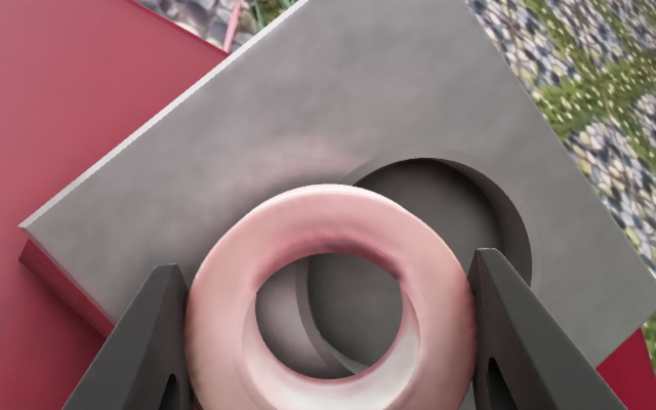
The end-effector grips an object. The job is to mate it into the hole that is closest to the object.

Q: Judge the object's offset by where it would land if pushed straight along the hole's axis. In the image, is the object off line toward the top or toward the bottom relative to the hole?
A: Toward the bottom
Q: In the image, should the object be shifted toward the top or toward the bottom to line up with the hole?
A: Toward the top
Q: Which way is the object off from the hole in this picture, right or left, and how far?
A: Left, 20.0 mm
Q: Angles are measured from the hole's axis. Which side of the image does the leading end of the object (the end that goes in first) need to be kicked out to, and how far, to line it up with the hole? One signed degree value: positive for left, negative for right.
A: 11°
